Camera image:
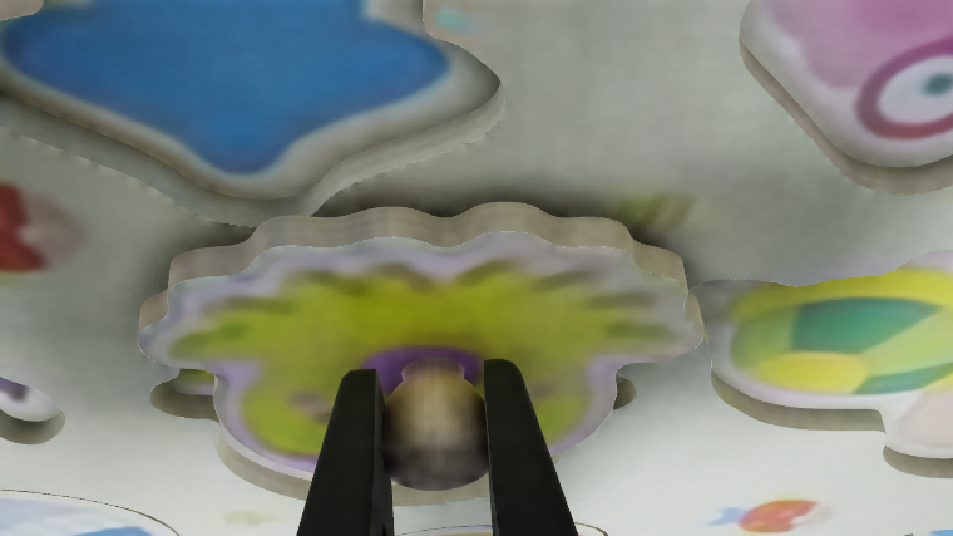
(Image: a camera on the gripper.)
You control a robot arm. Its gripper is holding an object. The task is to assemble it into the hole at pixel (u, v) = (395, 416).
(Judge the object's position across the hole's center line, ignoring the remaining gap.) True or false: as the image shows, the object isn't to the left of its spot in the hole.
True

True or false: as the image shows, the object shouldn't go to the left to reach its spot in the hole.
False

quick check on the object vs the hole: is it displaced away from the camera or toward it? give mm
toward the camera, 24.3 mm
